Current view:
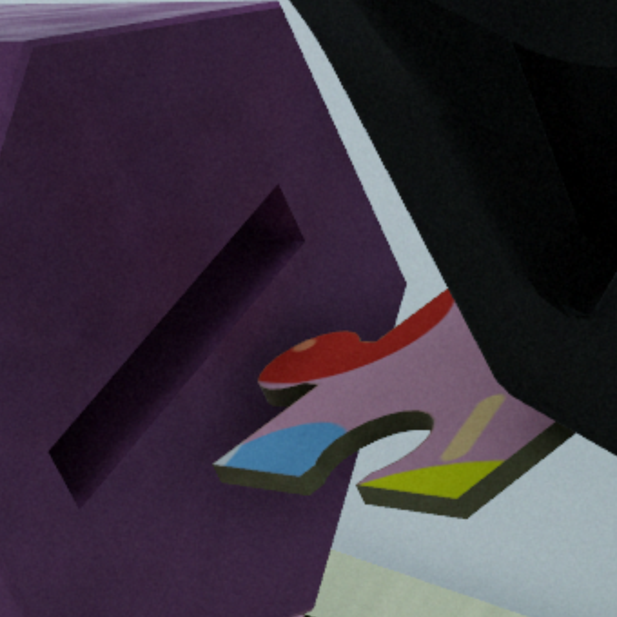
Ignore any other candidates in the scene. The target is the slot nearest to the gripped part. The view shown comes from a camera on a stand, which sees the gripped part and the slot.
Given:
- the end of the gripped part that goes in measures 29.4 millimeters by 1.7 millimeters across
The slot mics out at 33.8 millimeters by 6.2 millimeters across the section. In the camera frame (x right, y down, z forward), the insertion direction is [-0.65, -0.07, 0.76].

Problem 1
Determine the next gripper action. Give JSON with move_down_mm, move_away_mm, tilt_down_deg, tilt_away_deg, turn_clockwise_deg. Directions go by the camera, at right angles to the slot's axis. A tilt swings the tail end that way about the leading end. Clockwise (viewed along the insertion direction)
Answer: {"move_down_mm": -1.2, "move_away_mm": -9.0, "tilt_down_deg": 1, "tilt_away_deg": 15, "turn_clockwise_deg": -7}
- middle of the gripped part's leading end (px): (279, 366)
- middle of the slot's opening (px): (181, 342)
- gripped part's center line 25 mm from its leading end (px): (479, 381)
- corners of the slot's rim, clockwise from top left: (278, 183), (305, 241), (79, 510), (47, 451)
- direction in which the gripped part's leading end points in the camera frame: [-0.43, -0.03, 0.90]
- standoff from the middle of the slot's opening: 3.0 mm
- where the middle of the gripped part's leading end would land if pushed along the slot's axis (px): (251, 363)
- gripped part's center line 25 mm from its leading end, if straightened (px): (538, 393)
